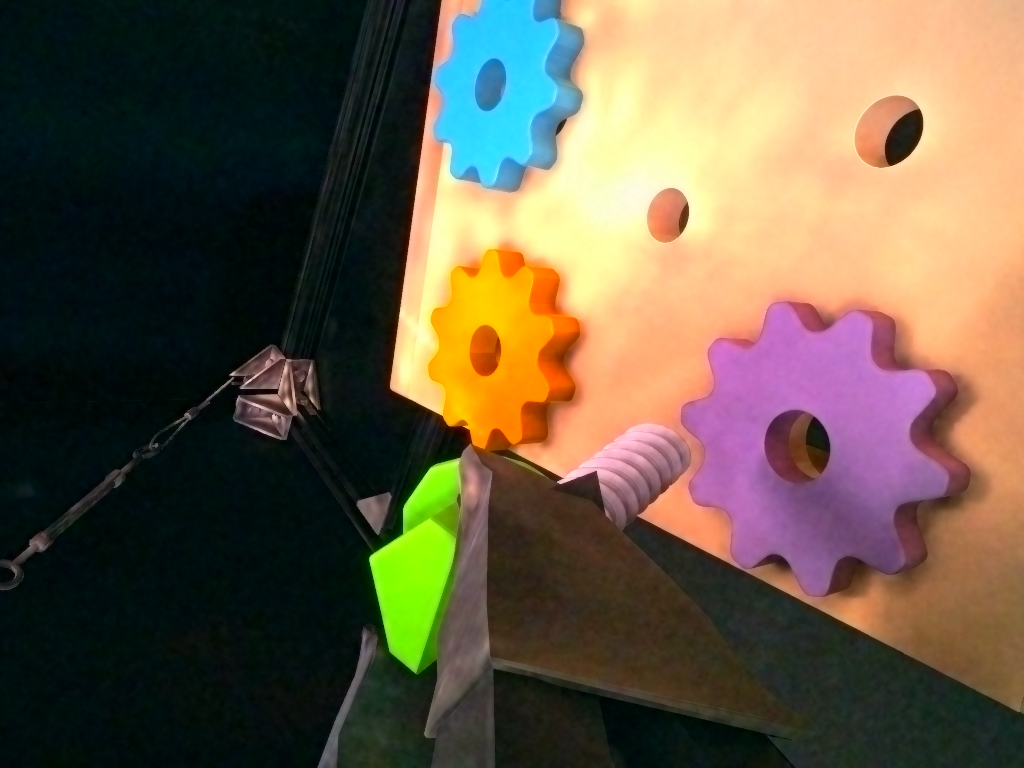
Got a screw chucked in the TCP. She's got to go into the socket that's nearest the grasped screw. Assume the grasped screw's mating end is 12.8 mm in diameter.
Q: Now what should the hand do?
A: Tilt the screw's tail end 18.5° toward the top of the picture and 11.4° away from the viewer, pivoting on its leading end. Move the screw 0.0019 m toward the bottom of the picture and 0.0109 m toward the viewer. Then guide it straight in.

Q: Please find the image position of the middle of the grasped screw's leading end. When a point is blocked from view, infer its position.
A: (662, 448)

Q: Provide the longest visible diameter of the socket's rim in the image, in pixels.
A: 74

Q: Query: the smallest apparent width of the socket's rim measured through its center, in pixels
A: 64

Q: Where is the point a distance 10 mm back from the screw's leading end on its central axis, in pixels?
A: (636, 470)

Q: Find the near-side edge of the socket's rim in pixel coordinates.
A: (829, 443)

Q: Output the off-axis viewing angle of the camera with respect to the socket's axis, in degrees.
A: 31.9

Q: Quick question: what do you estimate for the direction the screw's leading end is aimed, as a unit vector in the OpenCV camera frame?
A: [0.56, -0.30, 0.77]

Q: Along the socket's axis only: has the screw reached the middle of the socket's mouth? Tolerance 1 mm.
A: No

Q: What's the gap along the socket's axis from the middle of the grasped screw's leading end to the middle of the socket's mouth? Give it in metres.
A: 0.0241 m

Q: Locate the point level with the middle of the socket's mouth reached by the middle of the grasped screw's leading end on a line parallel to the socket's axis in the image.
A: (744, 441)

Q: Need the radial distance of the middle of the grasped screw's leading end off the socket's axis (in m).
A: 0.0111
